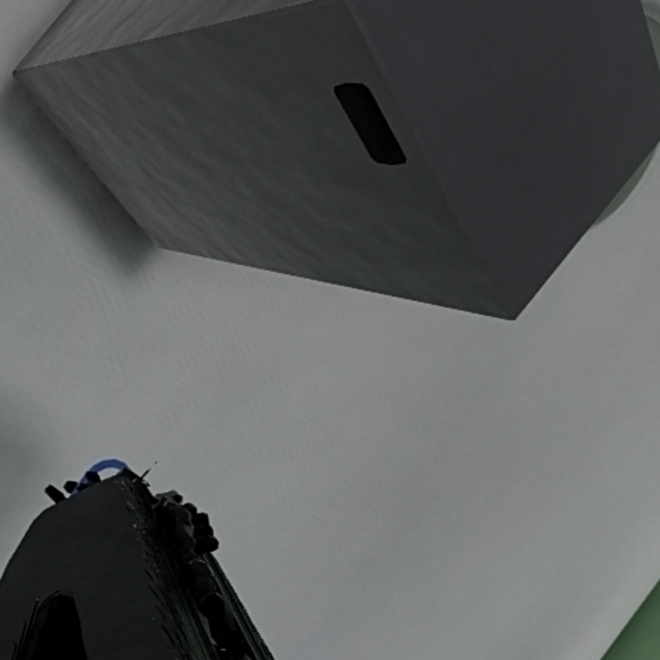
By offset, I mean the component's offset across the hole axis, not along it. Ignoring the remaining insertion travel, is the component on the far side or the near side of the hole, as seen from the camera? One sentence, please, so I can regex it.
It is on the far side.

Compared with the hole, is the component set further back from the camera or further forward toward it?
Further back

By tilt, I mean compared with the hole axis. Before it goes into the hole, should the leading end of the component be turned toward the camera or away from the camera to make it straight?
away

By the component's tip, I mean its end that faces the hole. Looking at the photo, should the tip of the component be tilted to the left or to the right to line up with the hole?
To the right.
